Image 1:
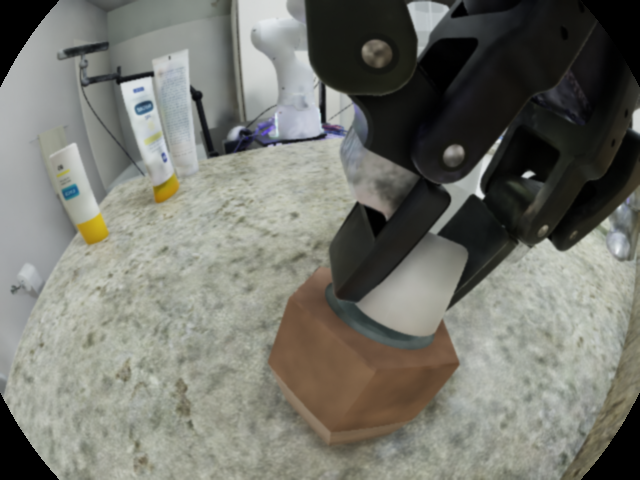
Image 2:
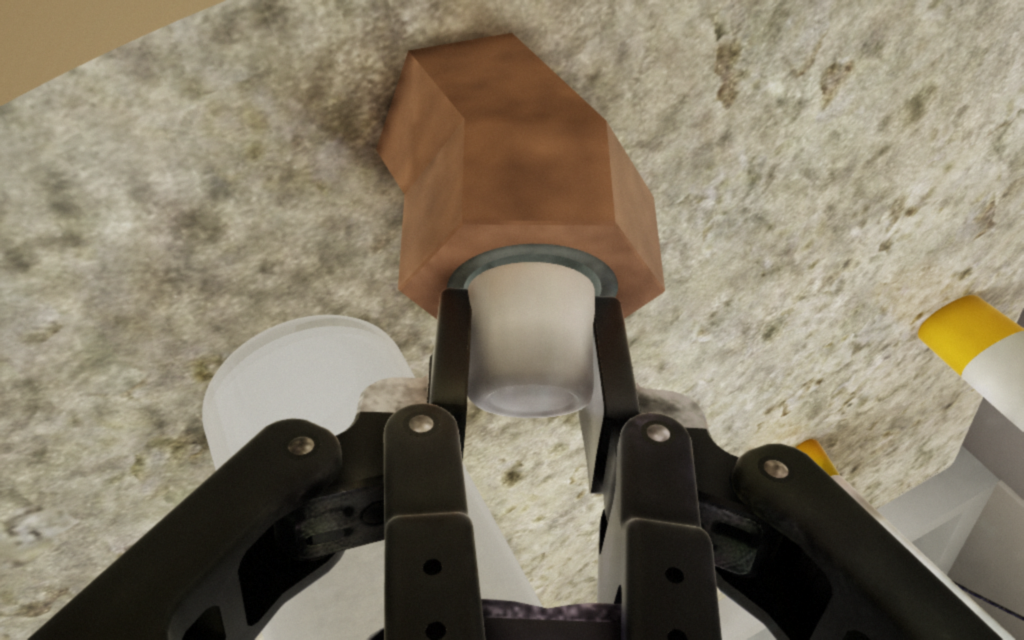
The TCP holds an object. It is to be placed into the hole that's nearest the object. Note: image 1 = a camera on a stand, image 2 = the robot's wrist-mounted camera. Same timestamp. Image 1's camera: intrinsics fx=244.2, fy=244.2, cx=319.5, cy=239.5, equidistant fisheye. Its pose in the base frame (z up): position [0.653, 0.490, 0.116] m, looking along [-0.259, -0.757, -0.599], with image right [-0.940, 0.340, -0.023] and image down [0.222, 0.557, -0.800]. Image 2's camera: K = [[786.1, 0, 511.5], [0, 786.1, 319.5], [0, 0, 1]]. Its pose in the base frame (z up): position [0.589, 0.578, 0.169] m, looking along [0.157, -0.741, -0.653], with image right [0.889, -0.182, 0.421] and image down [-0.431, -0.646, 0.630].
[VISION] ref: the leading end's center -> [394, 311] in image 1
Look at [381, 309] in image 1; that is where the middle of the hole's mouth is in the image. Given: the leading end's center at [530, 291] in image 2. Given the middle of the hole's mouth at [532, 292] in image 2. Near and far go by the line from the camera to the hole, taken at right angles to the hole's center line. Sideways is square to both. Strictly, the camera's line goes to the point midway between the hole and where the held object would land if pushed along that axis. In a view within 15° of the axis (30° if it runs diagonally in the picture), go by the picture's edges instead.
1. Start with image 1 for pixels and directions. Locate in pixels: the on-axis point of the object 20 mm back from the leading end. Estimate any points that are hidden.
[422, 246]
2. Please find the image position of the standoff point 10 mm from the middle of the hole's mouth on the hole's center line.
[395, 281]
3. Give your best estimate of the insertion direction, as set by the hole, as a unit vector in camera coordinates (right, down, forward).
[-0.33, 0.91, 0.25]
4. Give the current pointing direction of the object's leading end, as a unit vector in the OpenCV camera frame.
[-0.32, 0.93, 0.17]
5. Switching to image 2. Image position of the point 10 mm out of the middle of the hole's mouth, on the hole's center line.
[533, 333]
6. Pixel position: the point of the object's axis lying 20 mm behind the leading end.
[531, 381]
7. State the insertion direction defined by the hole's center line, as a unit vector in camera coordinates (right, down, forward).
[-0.01, -0.87, 0.48]
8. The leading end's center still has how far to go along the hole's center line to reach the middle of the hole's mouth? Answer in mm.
2.8 mm
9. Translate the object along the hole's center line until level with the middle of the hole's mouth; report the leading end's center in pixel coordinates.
[530, 280]
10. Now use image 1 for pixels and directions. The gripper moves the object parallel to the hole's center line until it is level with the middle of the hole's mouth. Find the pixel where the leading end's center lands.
[390, 319]
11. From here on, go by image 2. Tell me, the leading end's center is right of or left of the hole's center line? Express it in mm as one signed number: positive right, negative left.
-0.3
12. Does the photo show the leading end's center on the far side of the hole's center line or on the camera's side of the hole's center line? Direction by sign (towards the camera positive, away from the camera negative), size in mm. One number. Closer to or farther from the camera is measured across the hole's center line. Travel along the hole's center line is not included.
+4.9
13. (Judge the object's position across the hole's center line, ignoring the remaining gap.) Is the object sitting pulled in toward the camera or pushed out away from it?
Pulled in toward the camera, 4.9 mm.
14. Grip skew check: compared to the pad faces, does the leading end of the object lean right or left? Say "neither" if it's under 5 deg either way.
neither
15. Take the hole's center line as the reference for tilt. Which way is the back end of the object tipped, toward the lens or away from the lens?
Away from the lens
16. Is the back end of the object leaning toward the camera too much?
No
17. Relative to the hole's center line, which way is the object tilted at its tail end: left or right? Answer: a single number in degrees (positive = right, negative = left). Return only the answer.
-1
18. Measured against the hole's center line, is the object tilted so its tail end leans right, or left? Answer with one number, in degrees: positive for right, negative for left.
-1
